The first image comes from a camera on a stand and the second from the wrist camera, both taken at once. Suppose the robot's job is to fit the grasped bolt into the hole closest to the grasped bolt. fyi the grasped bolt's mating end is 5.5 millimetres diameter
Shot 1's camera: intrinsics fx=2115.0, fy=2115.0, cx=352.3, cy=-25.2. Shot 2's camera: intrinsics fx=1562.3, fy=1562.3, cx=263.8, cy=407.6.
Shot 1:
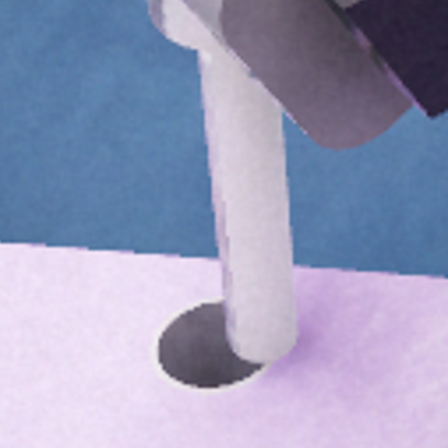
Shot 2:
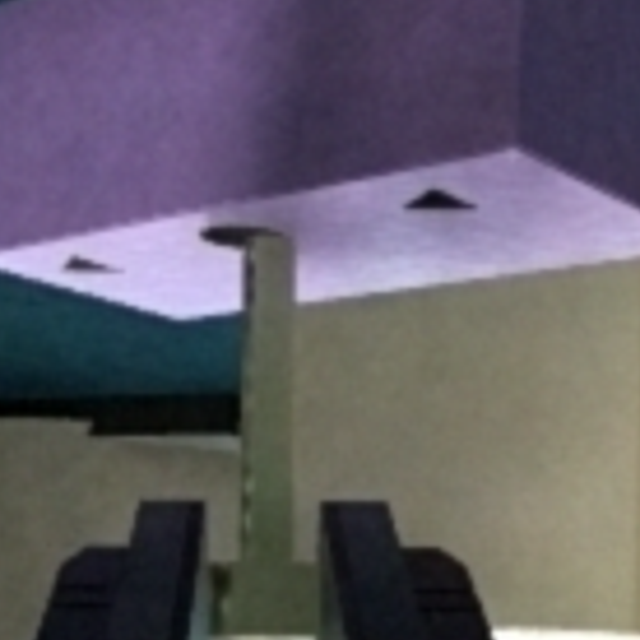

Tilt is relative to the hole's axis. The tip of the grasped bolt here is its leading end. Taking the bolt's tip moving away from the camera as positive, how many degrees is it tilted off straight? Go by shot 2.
2°

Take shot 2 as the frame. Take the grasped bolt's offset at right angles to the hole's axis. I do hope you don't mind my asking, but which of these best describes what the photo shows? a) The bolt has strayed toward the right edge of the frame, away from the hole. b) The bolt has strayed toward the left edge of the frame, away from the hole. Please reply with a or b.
a

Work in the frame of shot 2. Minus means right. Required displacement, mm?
3 mm

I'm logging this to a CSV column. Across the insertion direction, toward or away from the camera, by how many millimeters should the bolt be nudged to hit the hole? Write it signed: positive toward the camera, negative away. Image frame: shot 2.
-3

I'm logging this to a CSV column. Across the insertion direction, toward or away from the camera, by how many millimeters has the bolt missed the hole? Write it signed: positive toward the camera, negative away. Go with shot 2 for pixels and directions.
3

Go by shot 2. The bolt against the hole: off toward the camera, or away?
toward the camera

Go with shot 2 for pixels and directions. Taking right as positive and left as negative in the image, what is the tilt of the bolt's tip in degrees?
-3°
